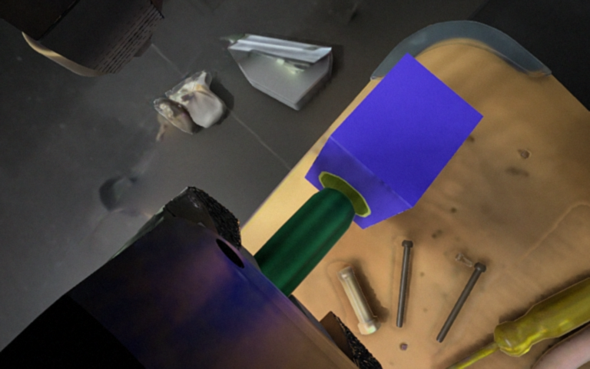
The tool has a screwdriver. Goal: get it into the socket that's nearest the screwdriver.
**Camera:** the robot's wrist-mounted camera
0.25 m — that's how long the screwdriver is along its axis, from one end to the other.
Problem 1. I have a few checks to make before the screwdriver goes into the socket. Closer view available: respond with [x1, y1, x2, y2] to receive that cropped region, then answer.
[240, 160, 380, 300]
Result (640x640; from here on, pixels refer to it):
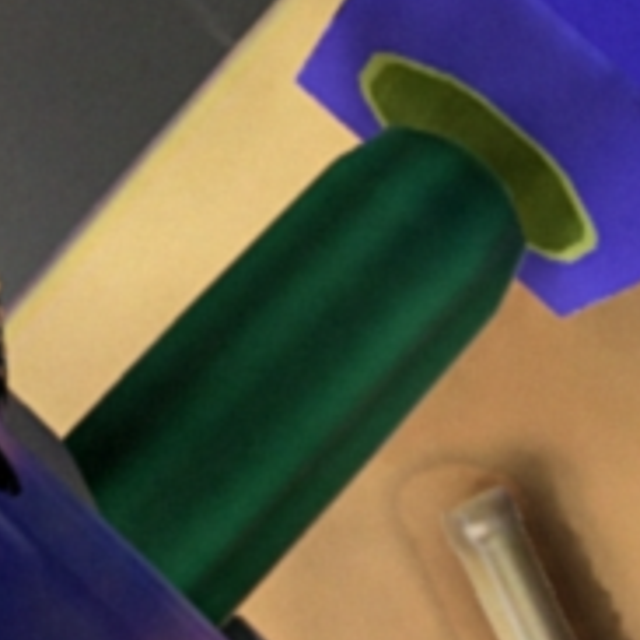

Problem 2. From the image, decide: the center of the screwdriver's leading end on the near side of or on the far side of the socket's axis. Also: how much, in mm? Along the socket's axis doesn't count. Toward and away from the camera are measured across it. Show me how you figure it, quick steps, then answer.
Leading end at [475, 169], socket at [474, 159]
Gap along the axis ≈ 1.3 mm
Pushed straight in, it lands at [483, 160]
Its miss has a component of 5.5 px to the near side
Scale that way ≈ 3.38 px/mm
Offset = 5.5 / 3.38 = 1.6 mm
So: near side, 1.6 mm

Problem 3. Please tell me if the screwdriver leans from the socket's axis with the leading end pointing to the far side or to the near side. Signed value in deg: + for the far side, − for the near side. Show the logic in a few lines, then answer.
If it were straight, the screwdriver would be seen about 70° from end-on
It's seen about 76° from end-on
Its rear end leans 76 - 70 = 6° to the far side, so its leading end points to the near side
So: -6

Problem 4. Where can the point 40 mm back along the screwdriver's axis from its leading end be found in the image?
[204, 462]

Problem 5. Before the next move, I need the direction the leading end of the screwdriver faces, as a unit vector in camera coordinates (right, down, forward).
[0.69, -0.70, 0.18]
